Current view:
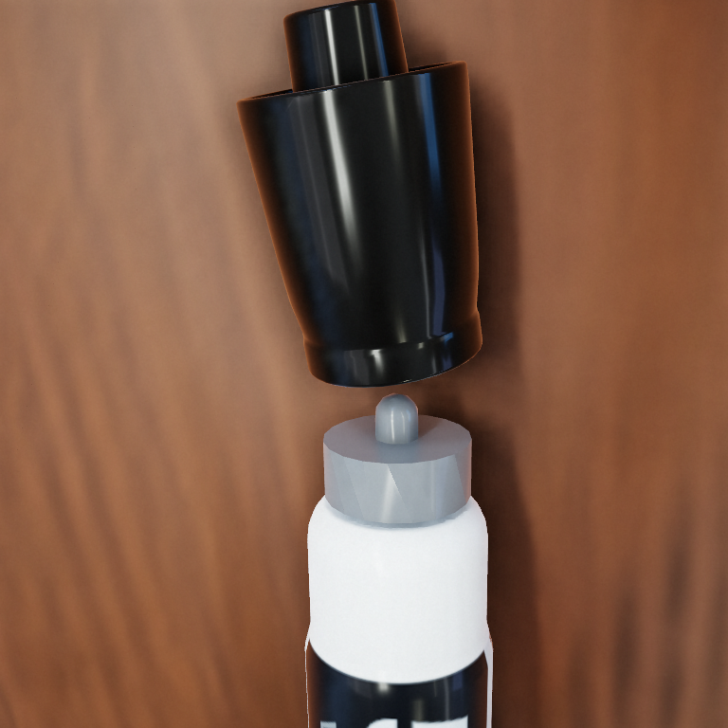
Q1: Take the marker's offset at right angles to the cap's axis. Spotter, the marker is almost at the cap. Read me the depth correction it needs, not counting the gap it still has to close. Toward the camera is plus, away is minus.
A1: -1.5 mm

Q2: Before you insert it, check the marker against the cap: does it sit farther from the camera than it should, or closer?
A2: Closer

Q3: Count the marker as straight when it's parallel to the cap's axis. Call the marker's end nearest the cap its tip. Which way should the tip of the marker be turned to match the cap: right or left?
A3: Left

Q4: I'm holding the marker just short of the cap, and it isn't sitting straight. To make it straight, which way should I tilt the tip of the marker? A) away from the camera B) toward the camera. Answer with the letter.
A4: B

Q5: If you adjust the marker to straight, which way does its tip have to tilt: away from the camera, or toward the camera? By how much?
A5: Toward the camera, 5 degrees
